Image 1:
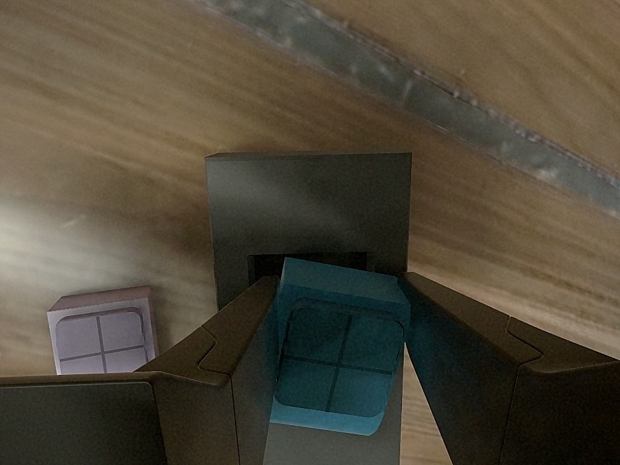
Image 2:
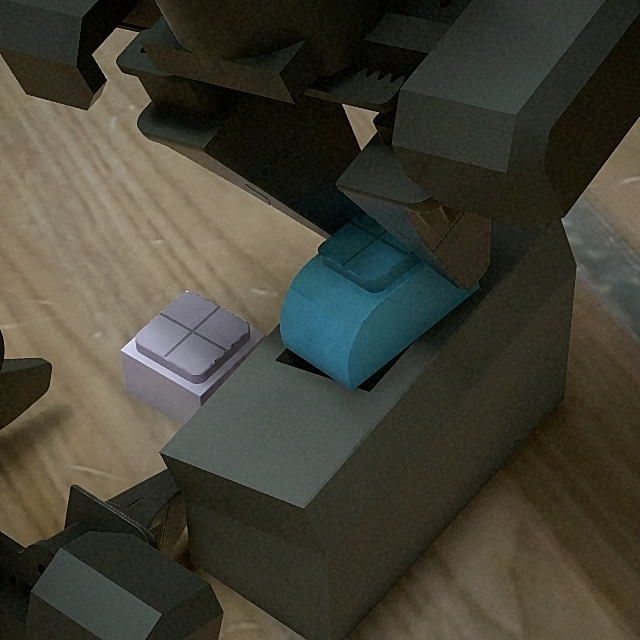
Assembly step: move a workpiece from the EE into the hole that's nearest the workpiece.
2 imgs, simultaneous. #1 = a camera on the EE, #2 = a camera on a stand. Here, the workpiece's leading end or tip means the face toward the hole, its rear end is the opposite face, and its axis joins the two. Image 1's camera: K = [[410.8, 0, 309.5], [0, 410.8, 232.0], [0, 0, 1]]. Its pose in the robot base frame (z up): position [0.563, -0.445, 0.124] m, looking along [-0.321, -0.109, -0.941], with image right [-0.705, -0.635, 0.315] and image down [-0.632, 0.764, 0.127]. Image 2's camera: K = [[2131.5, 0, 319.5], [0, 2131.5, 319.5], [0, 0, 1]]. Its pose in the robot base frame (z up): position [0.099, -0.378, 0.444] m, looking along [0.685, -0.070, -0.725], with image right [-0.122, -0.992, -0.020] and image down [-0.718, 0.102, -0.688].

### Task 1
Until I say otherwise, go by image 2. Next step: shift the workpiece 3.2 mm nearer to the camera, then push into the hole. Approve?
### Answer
No. That move goes the wrong way. Twist the workpiece 13° anticlockwise, as seen from its rear end. Shift the workpiece 3.2 mm further from the camera. Then guide it straight in.
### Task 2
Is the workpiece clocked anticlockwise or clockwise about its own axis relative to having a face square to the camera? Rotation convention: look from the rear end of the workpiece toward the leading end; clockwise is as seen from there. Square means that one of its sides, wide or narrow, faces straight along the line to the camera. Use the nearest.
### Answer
Anticlockwise
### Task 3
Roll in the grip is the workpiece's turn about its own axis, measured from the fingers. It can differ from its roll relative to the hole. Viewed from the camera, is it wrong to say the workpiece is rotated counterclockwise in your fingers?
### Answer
Yes
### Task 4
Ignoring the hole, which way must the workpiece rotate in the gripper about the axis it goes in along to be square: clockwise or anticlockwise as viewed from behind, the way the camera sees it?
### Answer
anticlockwise
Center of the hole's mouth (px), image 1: (312, 337)
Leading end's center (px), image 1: (323, 342)
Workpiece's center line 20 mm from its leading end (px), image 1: (329, 384)
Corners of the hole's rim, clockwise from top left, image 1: (247, 254), (374, 251), (371, 410), (257, 414)
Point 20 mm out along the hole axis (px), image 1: (315, 377)
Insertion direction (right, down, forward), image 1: [-0.02, -0.25, 0.97]
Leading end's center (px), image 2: (381, 317)
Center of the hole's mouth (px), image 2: (377, 314)
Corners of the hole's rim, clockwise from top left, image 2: (383, 242), (479, 268), (369, 392), (274, 360)
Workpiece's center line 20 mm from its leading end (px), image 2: (360, 264)
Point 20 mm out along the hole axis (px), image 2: (354, 261)
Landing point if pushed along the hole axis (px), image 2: (382, 319)
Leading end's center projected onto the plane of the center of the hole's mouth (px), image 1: (323, 340)
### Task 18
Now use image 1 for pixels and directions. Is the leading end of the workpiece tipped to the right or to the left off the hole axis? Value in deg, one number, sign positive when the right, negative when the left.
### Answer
-1
